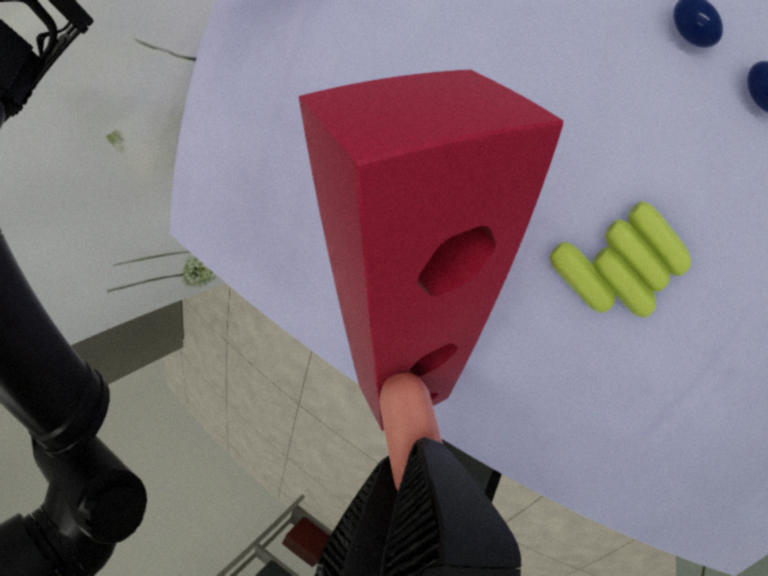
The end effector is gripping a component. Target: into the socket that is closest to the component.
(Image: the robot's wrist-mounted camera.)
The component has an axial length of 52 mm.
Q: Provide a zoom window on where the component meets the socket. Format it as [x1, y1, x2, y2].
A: [280, 320, 470, 510]
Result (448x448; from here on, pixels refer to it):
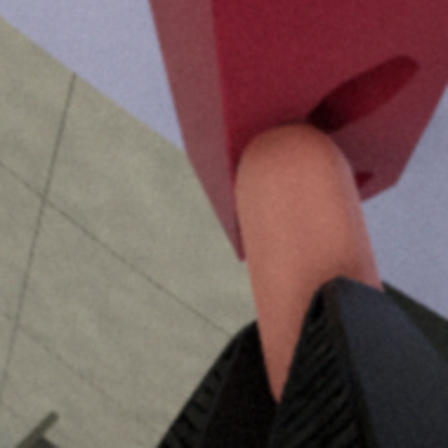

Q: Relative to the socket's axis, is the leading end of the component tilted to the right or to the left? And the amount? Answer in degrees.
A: 14.2° right

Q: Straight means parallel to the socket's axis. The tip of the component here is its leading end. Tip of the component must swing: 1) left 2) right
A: 1

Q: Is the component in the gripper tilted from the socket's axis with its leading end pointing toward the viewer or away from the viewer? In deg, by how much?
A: 10.2° away

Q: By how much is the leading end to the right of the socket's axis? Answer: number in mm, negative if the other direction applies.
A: -16.1

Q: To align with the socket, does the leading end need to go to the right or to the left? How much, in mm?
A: 16.1 mm right

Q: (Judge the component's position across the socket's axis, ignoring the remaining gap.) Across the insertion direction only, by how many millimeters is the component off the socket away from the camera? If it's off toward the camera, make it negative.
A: -7.0 mm

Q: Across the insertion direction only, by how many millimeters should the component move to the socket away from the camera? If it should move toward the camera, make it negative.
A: +7.0 mm
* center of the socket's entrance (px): (360, 97)
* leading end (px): (284, 140)
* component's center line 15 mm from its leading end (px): (300, 216)
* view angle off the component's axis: 64.4°
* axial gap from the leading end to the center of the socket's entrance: 1.8 mm
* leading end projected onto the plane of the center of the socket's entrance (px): (279, 132)
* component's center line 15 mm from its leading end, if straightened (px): (323, 211)
